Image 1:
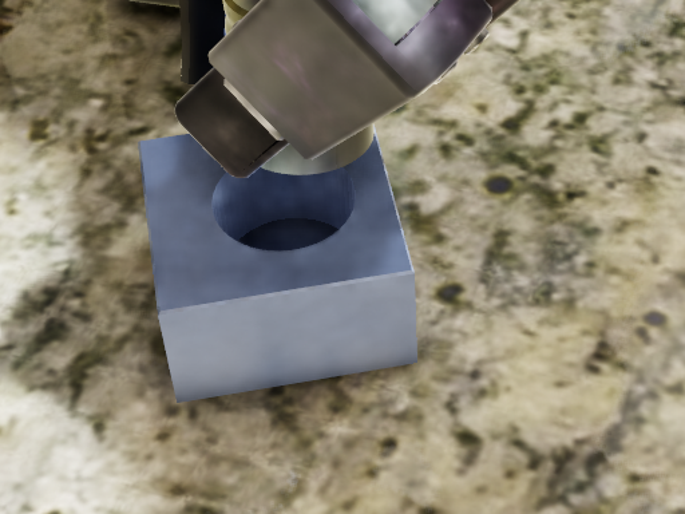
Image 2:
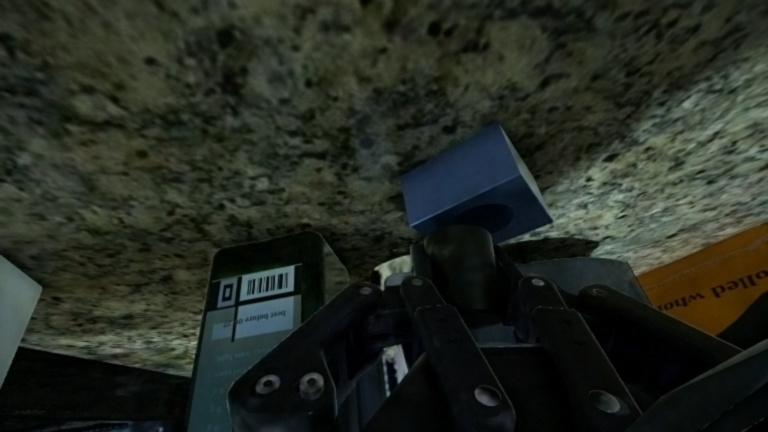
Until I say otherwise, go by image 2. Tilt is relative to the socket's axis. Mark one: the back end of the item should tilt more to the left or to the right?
right

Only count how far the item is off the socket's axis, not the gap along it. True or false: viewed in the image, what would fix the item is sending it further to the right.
True
